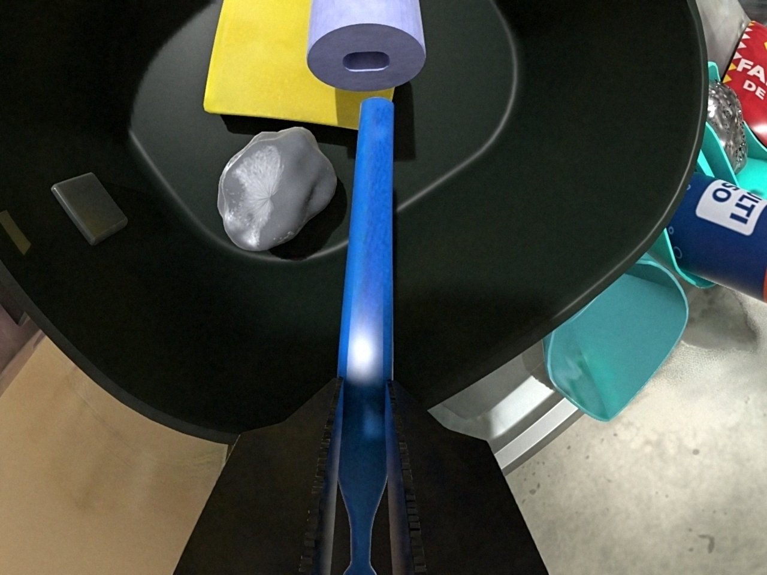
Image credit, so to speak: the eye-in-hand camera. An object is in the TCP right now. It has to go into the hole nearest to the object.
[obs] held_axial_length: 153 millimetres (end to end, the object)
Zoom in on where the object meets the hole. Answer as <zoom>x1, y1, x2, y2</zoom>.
<zoom>280, 30, 470, 220</zoom>
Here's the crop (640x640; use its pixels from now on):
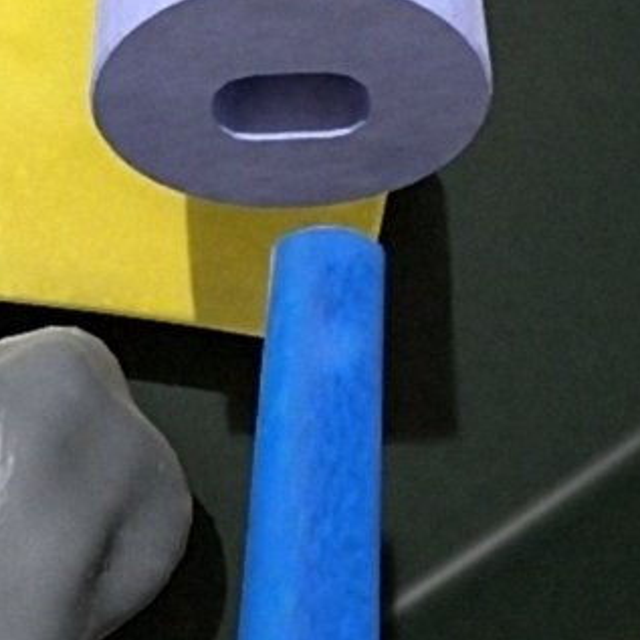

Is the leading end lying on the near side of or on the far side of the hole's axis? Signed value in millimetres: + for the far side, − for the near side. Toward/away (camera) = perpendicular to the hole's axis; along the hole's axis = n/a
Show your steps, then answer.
Leading end at [328, 238], hole at [291, 106]
Gap along the axis ≈ 13.8 mm
Pushed straight in, it lands at [323, 109]
Its miss has a component of 3.6 px to the far side
Scale that way ≈ 6.83 px/mm
Offset = 3.6 / 6.83 = 0.5 mm
Final answer: 0.5

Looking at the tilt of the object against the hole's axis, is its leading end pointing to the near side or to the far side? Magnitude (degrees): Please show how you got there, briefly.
If it were straight, the object would be seen about 58° from end-on
It's seen about 55° from end-on
Its rear end leans 58 - 55 = 3° to the near side, so its leading end points to the far side
Final answer: far side, 3°

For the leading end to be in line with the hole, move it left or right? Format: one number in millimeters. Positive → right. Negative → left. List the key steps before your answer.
Leading end at [328, 238], hole at [291, 106]
Gap along the axis ≈ 13.8 mm
Pushed straight in, it lands at [323, 109]
Its miss has a component of 32.6 px right
Scale that way ≈ 11.83 px/mm
Offset = 32.6 / 11.83 = 2.8 mm
Final answer: -2.8

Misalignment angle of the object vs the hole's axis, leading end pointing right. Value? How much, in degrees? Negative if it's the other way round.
4

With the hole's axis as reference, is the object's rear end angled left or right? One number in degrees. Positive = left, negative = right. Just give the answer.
4
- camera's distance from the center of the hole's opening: 10.9 cm
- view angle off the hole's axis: 52°
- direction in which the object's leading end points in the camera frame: [0.03, -0.99, 0.10]
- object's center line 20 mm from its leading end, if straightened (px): [337, 461]
